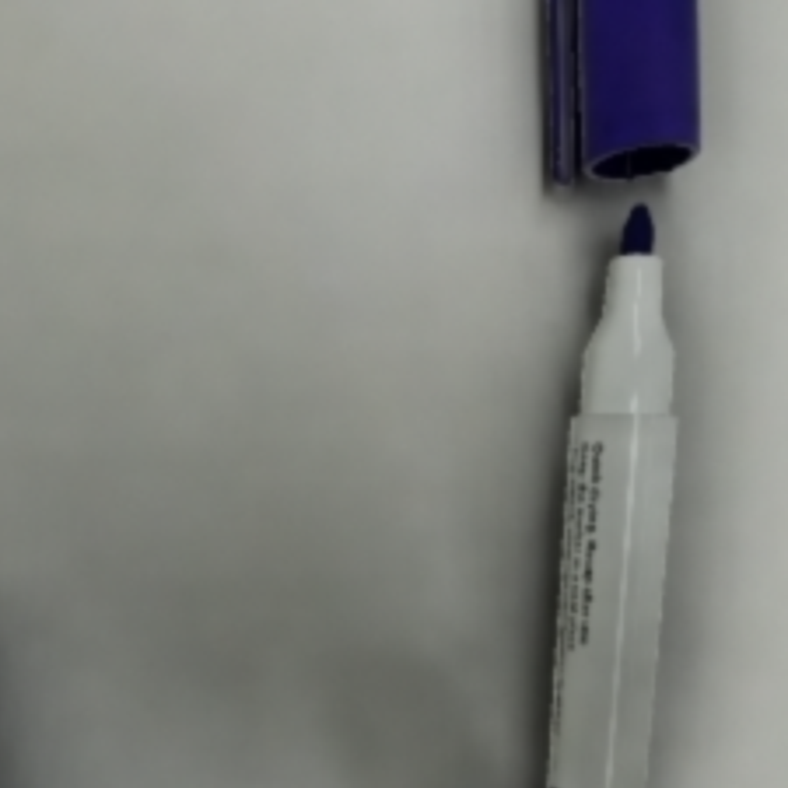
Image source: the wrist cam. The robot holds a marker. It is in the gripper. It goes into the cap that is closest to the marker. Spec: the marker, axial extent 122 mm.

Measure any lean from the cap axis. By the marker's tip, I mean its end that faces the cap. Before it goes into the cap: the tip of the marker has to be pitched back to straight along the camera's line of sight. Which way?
Toward the lens
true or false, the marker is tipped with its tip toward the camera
false
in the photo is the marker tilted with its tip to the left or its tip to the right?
right
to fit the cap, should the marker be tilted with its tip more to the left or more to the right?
left
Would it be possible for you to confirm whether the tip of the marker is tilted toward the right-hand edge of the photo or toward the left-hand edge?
It is tilted toward the right-hand edge.
